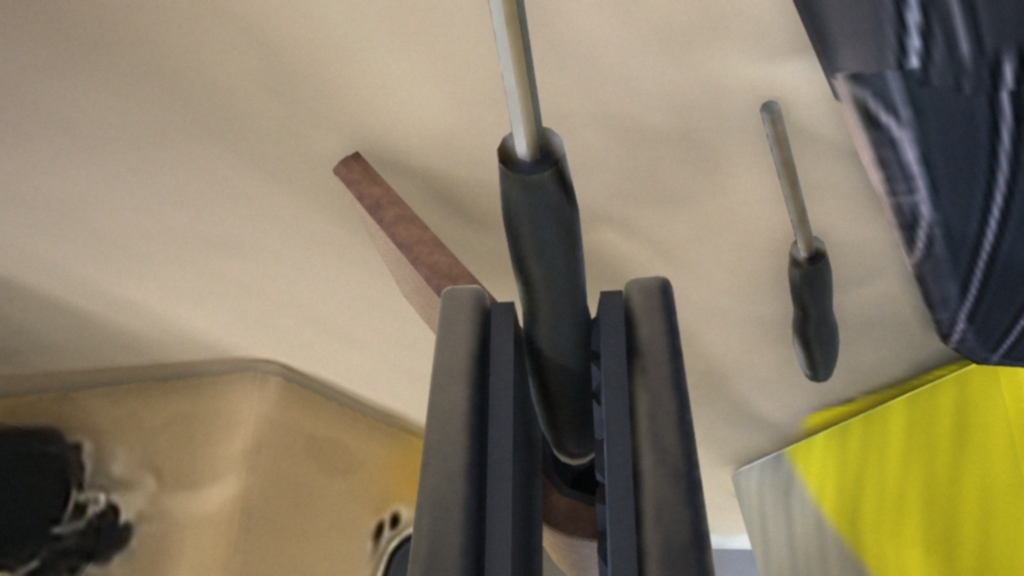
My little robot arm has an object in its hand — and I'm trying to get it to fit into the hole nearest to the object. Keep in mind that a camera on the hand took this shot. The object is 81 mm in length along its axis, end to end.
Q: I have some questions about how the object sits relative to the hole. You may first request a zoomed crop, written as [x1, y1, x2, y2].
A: [430, 270, 700, 540]
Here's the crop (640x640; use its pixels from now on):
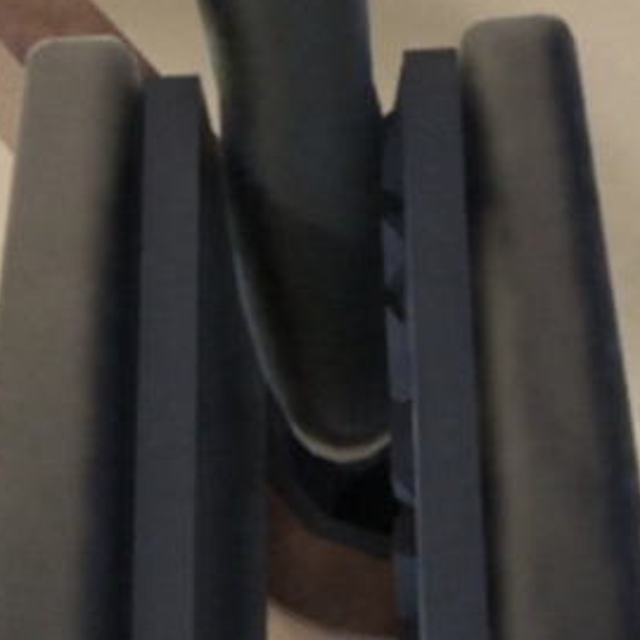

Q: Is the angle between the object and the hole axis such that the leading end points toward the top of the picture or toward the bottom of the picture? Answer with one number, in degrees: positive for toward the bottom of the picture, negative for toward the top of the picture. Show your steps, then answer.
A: Leading end at [345, 411]
30 mm back along its center line: [286, 31]
If it were straight, that would be at [291, 194]
The difference has a component of 170.6 px toward the top of the picture
At about 27.1 px/mm, that's 170.6 / 27.1 = 6.3 mm
Its tail end leans asin(6.3 / 30) = 12° that way, so its leading end points toward the bottom of the picture
So: 12

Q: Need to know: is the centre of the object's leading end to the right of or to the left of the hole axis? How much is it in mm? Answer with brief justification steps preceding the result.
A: Leading end at [345, 411], hole at [394, 413]
Gap along the axis ≈ 2.8 mm
Pushed straight in, it lands at [349, 426]
Its miss has a component of 45.2 px to the left
Scale that way ≈ 21.8 px/mm
Offset = 45.2 / 21.8 = 2.1 mm
So: left, 2.1 mm

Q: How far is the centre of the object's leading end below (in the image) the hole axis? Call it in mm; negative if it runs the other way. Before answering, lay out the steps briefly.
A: Leading end at [345, 411], hole at [394, 413]
Gap along the axis ≈ 2.8 mm
Pushed straight in, it lands at [349, 426]
Its miss has a component of 11.5 px toward the bottom of the picture
Scale that way ≈ 21.39 px/mm
Offset = 11.5 / 21.39 = 0.5 mm
So: 0.5

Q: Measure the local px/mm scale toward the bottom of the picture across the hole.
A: 21.4

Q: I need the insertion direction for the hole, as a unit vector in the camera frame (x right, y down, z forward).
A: [0.12, 0.38, 0.92]

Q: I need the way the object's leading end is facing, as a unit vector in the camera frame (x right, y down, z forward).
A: [0.12, 0.57, 0.82]

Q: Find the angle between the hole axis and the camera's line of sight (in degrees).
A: 14°

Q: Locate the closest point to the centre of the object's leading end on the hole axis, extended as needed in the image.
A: [391, 398]
